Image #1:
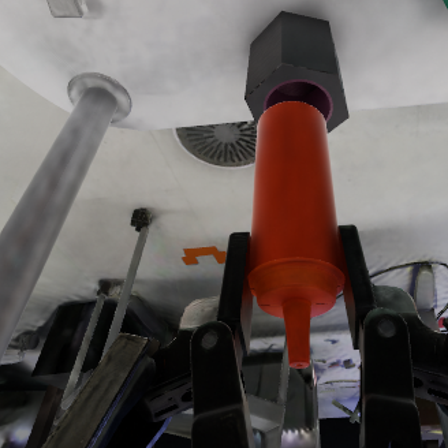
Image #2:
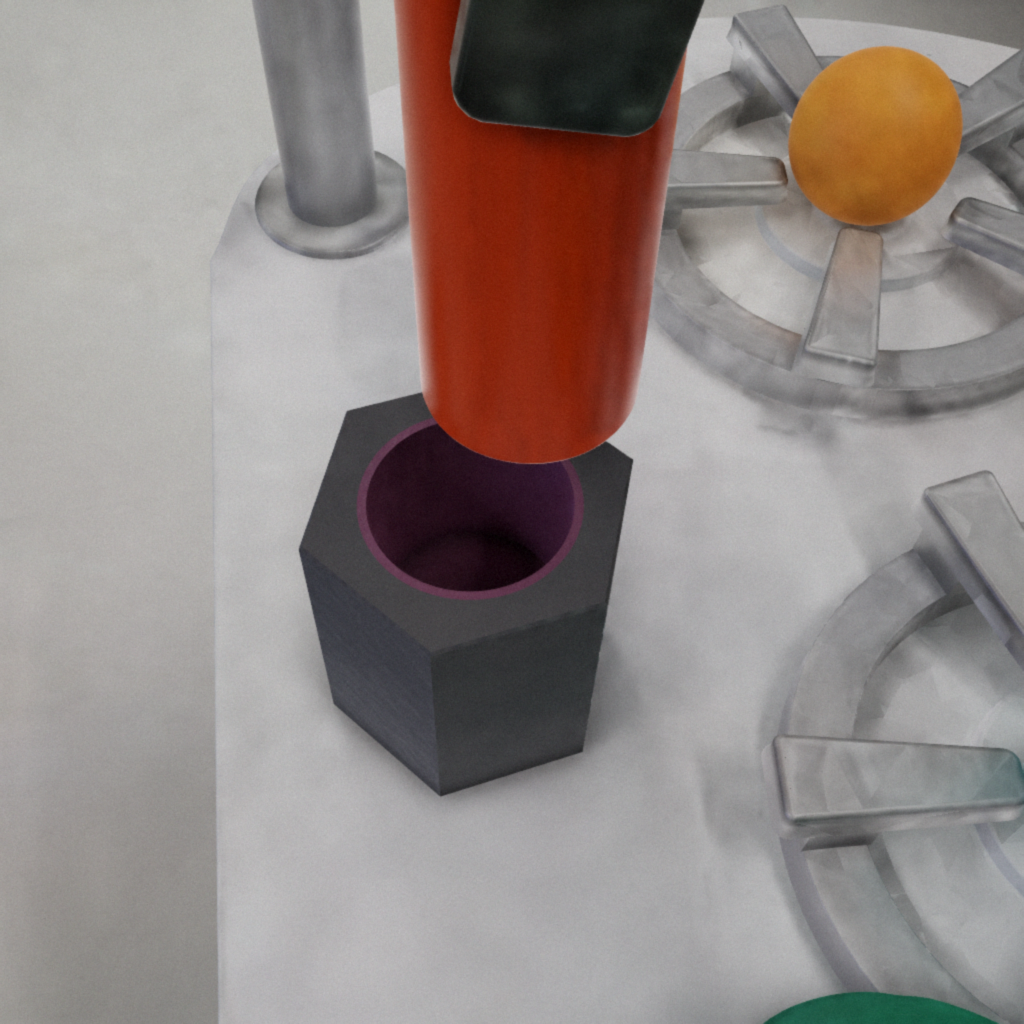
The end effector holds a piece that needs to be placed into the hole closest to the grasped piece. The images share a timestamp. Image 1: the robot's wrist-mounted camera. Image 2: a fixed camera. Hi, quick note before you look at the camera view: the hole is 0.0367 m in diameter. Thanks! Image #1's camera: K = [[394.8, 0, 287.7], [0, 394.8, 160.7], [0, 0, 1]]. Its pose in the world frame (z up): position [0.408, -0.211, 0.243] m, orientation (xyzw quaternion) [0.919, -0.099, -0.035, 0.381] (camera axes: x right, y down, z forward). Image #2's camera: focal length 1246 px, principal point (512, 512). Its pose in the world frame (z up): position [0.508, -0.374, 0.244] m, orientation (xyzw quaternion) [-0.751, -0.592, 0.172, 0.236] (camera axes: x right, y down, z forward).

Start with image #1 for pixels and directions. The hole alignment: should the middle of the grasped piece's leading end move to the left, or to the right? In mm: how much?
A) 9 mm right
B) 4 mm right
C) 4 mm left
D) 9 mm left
B

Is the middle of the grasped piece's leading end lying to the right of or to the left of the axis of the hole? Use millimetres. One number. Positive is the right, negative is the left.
-4

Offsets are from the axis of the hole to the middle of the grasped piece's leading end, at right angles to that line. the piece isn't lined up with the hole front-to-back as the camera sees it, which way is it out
forward, toward the camera

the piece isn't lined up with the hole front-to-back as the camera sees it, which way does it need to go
back, away from the camera

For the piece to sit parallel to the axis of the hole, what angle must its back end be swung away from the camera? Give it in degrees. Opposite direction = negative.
-1
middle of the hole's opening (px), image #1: (298, 108)
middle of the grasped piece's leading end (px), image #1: (291, 128)
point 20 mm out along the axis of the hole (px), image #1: (299, 131)
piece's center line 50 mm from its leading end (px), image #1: (293, 206)
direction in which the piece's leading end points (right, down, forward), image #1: [-0.01, -0.71, 0.70]
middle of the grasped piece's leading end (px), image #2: (529, 378)
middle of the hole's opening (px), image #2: (470, 501)
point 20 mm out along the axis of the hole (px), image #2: (469, 432)
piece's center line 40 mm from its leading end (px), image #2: (536, 184)
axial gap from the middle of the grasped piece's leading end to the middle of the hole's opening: 28 mm
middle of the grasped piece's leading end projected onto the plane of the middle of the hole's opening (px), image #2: (524, 481)
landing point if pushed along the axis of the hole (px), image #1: (290, 95)
